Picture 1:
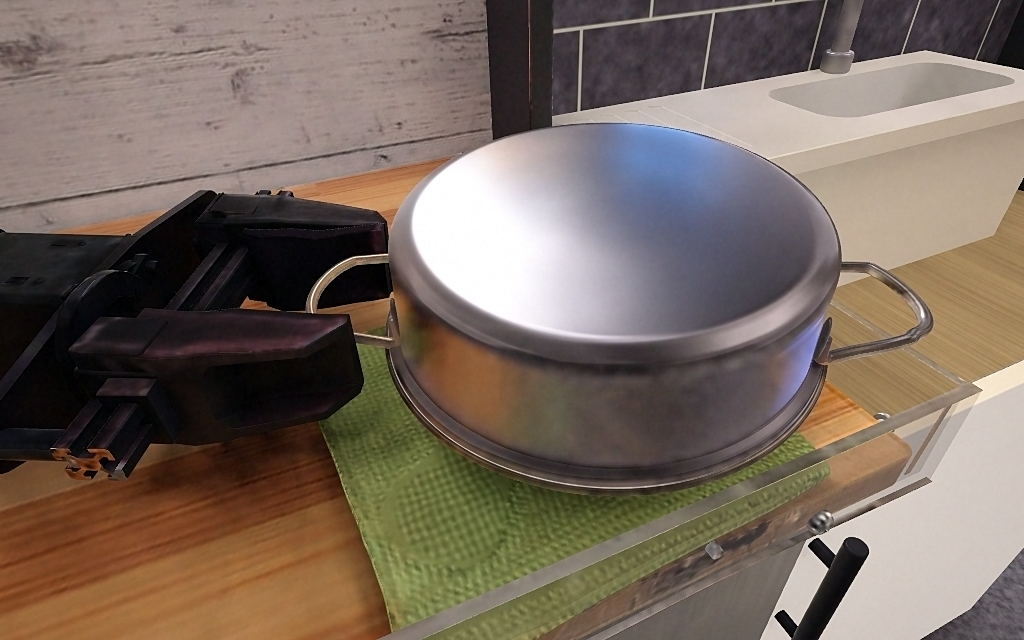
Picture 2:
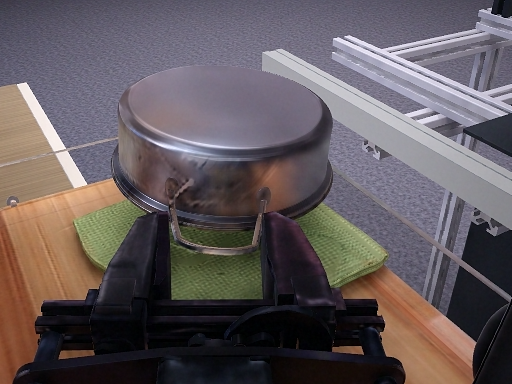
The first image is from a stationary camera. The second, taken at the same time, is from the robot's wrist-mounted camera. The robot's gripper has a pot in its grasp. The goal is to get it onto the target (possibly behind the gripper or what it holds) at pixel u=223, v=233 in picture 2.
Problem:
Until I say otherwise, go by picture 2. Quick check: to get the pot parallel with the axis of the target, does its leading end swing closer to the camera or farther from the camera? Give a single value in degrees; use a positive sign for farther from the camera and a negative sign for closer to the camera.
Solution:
-0.8
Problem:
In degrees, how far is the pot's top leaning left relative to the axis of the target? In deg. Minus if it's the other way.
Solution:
-5.3
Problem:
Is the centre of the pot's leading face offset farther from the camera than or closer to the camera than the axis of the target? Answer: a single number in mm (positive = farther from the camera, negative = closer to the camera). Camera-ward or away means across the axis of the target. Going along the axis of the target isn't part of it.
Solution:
16.6
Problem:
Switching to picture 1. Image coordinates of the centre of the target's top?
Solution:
(528, 392)
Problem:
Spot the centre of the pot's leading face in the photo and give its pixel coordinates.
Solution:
(595, 314)
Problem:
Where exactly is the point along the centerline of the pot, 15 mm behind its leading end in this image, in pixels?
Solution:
(598, 262)
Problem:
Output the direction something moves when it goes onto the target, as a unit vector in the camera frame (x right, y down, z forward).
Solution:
[0.04, 0.80, 0.60]
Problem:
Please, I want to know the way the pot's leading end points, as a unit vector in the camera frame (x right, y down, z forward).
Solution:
[0.05, 0.74, 0.67]
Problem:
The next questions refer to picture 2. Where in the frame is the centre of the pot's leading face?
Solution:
(222, 163)
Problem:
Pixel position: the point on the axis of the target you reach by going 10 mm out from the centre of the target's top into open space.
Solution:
(223, 215)
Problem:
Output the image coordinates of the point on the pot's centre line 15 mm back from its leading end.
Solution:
(224, 133)
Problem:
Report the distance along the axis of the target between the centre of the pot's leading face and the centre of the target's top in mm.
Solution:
26.2 mm
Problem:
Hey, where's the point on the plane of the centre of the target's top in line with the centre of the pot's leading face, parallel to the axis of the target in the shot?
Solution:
(224, 212)
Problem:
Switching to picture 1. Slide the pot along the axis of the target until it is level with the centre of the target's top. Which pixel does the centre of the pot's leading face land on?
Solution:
(590, 394)
